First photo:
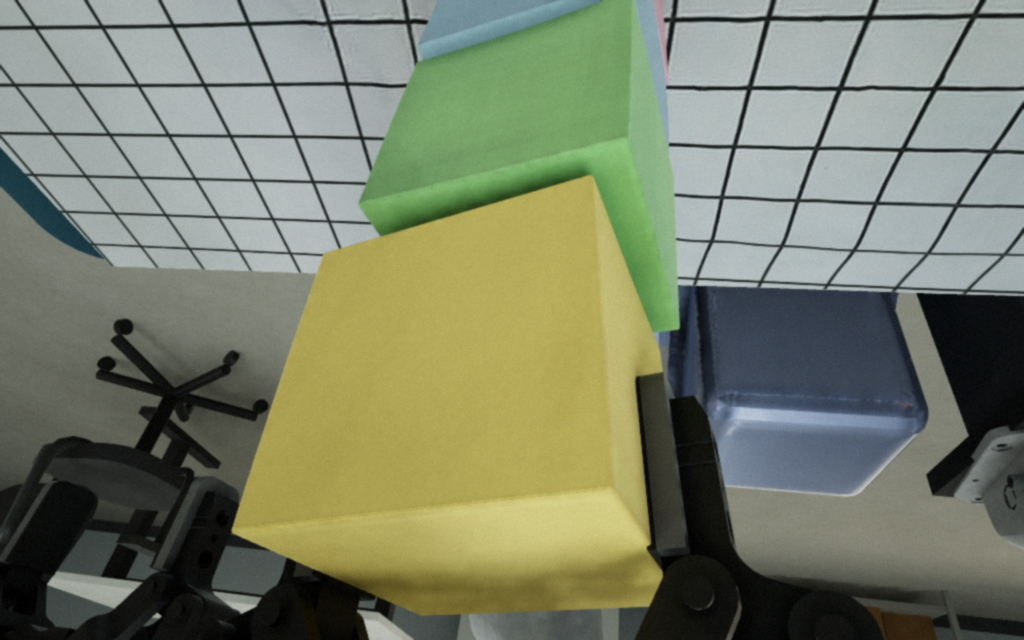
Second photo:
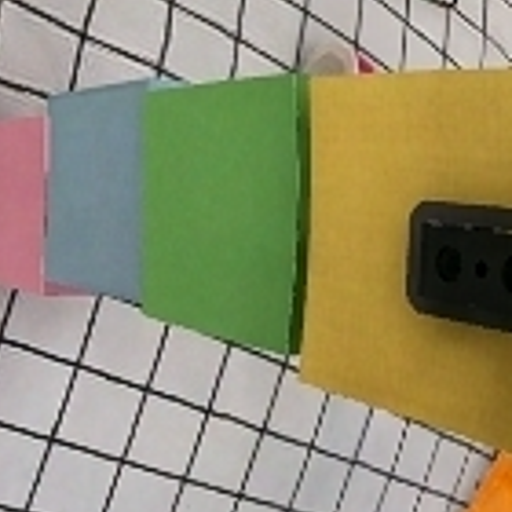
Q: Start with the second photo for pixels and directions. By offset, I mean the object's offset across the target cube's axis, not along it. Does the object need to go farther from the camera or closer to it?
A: Farther from the camera, by 7.0 mm.

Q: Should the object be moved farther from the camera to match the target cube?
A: Yes

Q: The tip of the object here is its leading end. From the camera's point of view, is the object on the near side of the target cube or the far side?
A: The near side.

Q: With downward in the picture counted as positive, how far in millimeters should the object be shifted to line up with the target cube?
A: -3.0 mm

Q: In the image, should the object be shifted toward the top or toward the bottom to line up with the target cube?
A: Toward the top

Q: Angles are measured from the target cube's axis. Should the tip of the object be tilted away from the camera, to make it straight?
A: Yes

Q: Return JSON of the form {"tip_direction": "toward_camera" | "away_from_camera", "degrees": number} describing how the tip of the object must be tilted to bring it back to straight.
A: {"tip_direction": "away_from_camera", "degrees": 4.9}
